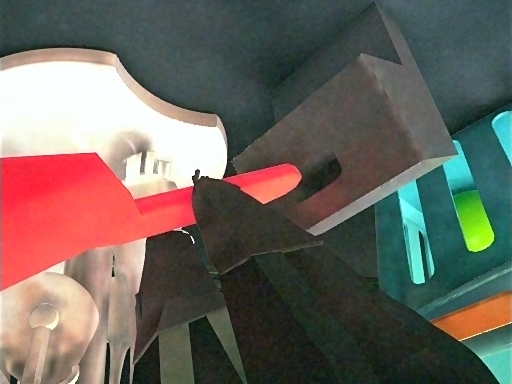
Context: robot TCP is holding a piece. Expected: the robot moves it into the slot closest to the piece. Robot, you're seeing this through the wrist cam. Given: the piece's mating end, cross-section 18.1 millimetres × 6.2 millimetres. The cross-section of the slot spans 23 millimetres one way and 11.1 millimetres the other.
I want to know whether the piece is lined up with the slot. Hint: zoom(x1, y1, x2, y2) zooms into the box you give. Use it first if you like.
zoom(50, 10, 360, 320)
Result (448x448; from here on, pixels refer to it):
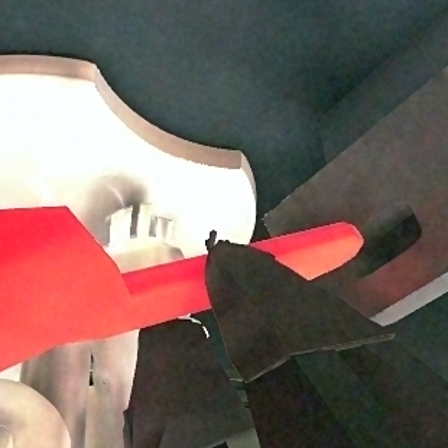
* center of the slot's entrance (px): [377, 241]
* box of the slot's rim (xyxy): [339, 201, 420, 279]
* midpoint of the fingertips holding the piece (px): [185, 280]
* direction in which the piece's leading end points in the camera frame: [0.60, -0.13, 0.79]
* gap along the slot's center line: 2.2 mm
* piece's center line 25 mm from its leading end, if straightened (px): [280, 257]
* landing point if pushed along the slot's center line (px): [351, 246]
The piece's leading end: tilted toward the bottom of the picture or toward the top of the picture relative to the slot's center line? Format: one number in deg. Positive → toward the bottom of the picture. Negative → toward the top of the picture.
-1
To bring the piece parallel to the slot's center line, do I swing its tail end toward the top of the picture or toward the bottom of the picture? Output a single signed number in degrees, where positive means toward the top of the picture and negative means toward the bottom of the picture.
+1
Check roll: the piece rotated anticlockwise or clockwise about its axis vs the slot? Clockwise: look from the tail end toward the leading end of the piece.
anticlockwise
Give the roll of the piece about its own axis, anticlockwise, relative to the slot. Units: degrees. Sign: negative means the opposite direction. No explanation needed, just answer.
+5
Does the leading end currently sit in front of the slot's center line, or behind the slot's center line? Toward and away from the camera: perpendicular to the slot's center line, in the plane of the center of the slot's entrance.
behind
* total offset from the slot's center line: 7.7 mm
